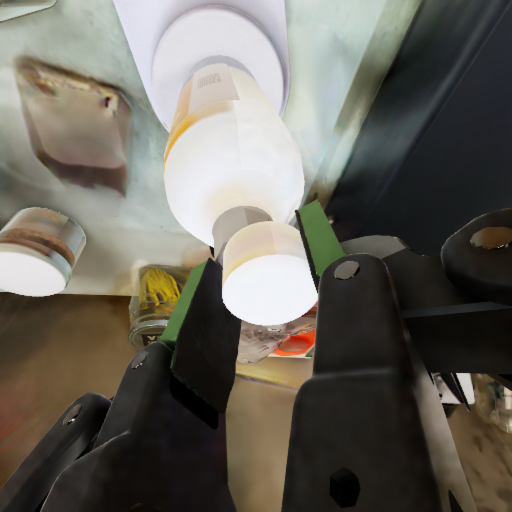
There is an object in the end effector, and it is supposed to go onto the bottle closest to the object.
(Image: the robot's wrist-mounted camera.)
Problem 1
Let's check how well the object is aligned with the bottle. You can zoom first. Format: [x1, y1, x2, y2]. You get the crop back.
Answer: [190, 150, 380, 340]
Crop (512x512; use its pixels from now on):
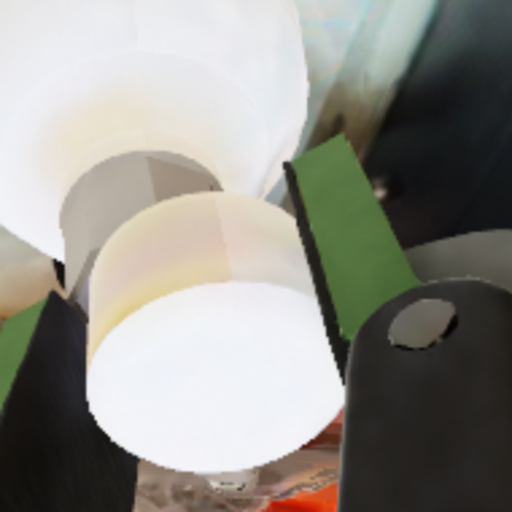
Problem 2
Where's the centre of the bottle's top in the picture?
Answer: (157, 295)
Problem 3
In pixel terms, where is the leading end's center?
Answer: (206, 290)
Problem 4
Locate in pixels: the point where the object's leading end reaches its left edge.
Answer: (92, 309)
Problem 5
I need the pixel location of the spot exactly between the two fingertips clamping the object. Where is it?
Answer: (204, 296)
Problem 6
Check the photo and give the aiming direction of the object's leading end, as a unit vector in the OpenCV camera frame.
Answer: [-0.08, -0.63, 0.77]
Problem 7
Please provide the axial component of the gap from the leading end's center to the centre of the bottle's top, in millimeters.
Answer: 5.8 mm
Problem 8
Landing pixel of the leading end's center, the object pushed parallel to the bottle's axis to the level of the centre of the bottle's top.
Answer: (199, 263)
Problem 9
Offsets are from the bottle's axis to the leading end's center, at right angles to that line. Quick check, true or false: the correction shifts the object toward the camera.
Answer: False
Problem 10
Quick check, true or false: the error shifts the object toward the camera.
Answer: True
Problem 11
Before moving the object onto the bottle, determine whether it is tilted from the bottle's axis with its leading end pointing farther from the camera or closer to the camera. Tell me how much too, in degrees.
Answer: farther, 5.9°
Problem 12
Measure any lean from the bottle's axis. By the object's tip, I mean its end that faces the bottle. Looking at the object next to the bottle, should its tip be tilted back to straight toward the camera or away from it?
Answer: Its tip should be tilted back toward the camera.
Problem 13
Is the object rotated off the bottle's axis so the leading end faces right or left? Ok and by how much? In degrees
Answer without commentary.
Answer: right, 2.2°
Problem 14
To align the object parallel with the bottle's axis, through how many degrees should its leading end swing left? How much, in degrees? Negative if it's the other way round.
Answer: 2.2
